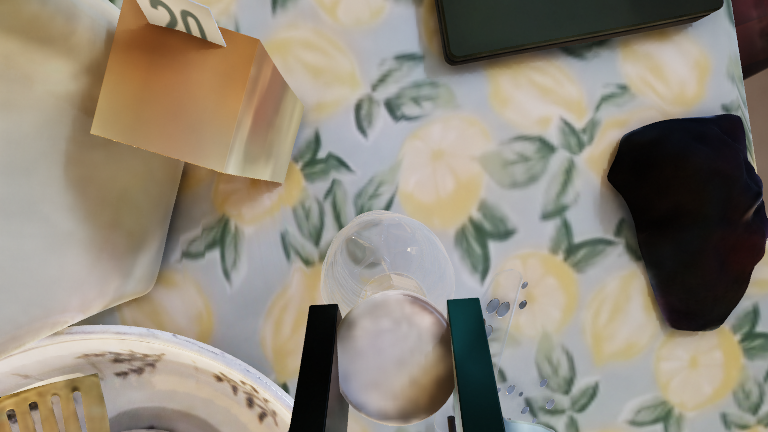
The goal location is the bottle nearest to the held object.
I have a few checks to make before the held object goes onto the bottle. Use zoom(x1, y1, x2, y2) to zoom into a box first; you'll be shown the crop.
zoom(280, 200, 500, 420)
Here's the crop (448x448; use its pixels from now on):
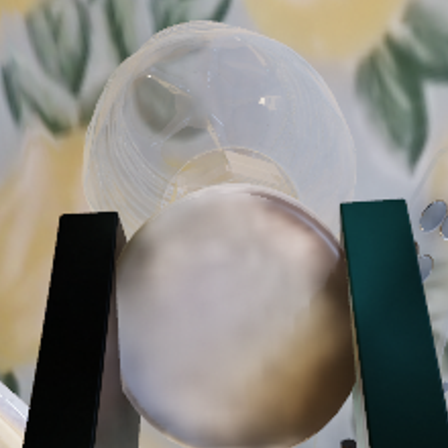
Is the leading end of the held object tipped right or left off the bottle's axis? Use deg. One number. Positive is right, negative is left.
5
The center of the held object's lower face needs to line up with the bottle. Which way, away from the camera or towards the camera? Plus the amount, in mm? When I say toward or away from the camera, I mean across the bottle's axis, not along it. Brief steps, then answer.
Leading end at (240,299), bottle at (236,234)
Gap along the axis ≈ 29.2 mm
Pushed straight on, it lands at (225,231)
Its miss has a component of 5.0 px towards the camera
Scale that way ≈ 6.26 px/mm
Offset = 5.0 / 6.26 = 0.8 mm
=> 0.8 mm away
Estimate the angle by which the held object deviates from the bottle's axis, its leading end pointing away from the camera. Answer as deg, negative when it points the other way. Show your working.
Leading end at (240,299)
10 mm back along its center line: (235,317)
If it were straight, that would be at (247,332)
The difference has a component of 17.0 px towards the camera
At about 8.9 px/mm, that's 17.0 / 8.9 = 1.9 mm
Its tail end leans asin(1.9 / 10) = 11° that way, so its leading end points away from the camera
=> 11
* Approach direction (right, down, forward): [-0.04, -0.04, 1.00]
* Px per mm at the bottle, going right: 6.3
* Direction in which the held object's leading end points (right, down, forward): [0.09, 0.12, 0.99]
